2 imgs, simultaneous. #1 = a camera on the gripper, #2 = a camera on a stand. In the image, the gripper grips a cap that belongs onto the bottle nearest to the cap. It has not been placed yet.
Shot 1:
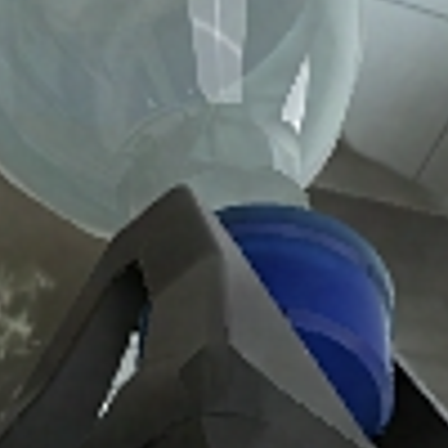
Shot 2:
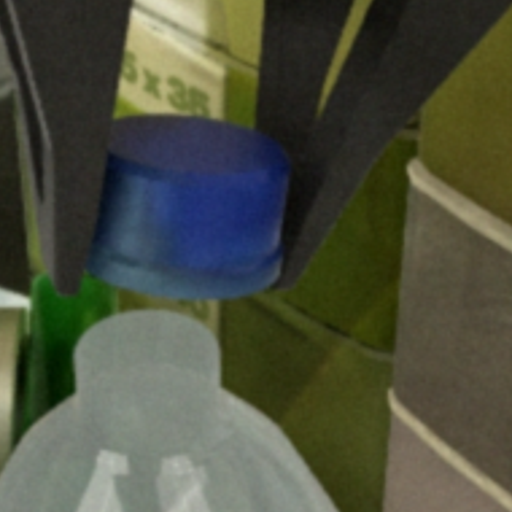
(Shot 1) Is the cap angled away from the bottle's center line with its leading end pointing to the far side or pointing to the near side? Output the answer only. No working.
Far side
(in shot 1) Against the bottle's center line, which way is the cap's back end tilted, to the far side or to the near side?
Near side
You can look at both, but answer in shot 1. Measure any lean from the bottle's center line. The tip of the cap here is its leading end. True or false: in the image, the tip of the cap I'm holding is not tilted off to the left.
True
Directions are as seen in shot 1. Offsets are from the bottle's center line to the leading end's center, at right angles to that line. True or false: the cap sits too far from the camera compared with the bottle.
False
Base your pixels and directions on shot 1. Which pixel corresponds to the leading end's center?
(265, 304)
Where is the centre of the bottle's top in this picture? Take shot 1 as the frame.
(229, 232)
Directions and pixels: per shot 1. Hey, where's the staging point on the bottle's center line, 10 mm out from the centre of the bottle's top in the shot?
(245, 275)
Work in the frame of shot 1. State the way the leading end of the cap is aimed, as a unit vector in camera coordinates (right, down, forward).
[0.04, -0.65, 0.76]
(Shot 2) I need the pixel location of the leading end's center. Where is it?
(173, 256)
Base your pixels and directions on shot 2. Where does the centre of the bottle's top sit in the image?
(146, 353)
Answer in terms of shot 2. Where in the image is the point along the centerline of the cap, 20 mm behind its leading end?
(188, 142)
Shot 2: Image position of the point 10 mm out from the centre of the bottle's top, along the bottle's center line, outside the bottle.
(144, 308)
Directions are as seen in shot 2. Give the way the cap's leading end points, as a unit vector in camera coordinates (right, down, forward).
[-0.06, 0.90, 0.44]
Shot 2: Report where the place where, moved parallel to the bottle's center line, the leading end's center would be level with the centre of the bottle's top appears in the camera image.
(176, 361)
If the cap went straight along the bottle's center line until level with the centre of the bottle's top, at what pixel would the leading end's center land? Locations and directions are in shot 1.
(226, 202)
